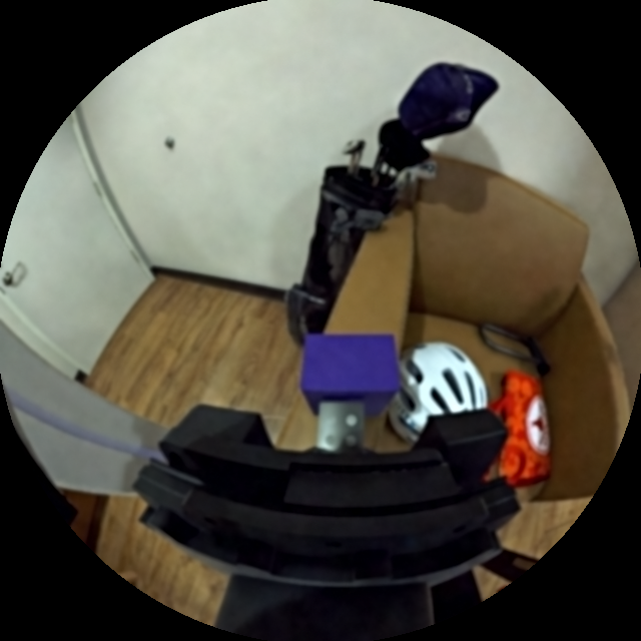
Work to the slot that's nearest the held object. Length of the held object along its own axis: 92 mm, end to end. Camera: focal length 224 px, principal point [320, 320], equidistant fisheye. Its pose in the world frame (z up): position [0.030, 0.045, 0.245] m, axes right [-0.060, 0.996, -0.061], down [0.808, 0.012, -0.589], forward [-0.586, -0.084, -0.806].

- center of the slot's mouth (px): [343, 397]
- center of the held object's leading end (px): [341, 403]
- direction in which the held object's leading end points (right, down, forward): [0.06, -0.80, 0.59]
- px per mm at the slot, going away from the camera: 0.4
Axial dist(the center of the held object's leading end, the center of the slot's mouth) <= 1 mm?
no
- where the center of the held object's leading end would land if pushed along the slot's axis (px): [342, 395]
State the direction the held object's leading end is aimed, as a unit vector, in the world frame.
[-1.00, 0.00, 0.00]
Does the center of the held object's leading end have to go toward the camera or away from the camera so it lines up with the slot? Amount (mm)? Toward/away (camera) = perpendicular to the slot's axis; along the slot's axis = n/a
Can't tell exactly from this view: probably between 2 mm away and 14 mm away. A closer look or another angle would help.
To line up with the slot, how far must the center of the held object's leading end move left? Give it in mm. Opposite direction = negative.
-1
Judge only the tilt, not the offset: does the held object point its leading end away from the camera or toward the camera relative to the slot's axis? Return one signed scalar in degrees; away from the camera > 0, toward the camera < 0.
0
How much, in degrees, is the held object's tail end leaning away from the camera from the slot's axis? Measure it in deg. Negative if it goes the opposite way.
0
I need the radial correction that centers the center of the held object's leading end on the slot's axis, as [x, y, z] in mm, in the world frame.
[0.0, 0.9, -4.0]
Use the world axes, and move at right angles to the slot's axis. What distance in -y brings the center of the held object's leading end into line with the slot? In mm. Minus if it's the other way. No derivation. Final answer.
-1
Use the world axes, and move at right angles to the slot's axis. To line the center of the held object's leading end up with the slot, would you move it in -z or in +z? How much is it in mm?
Can't tell exactly from this view: probably between 13 mm -z and 1 mm -z. A closer look or another angle would help.
